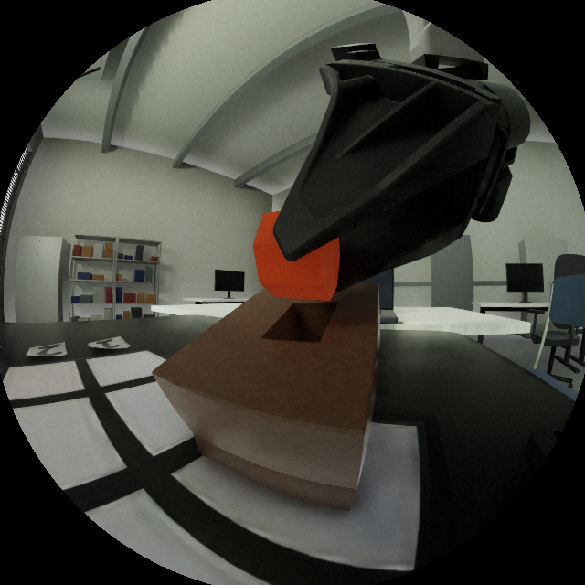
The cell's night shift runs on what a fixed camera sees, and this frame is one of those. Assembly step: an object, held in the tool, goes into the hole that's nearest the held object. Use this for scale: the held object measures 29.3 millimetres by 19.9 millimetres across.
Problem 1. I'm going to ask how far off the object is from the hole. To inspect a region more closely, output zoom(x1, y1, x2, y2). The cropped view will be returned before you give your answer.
zoom(190, 190, 370, 370)
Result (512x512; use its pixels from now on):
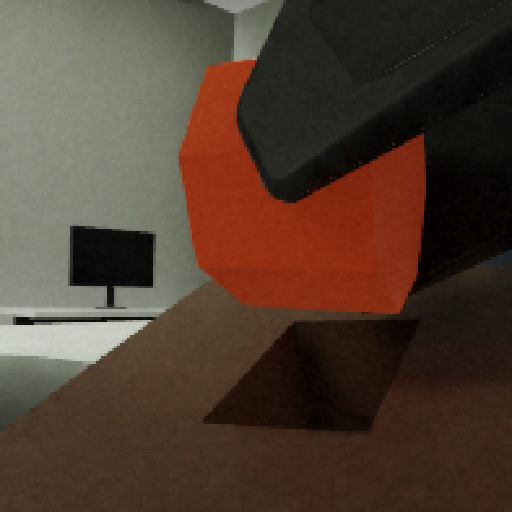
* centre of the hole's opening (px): (323, 365)
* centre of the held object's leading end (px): (332, 288)
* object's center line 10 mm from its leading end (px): (325, 213)
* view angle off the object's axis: 67°
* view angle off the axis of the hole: 64°
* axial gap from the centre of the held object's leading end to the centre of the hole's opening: 10.5 mm
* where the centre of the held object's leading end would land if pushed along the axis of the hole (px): (345, 362)
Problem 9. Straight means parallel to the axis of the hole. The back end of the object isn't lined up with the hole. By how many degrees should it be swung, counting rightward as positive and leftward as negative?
-4°
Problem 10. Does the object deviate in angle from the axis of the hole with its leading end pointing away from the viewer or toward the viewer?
away
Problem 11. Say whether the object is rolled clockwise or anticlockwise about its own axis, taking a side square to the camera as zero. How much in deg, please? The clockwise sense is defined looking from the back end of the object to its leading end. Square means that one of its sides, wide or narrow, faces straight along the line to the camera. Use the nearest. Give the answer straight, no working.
clockwise, 20°
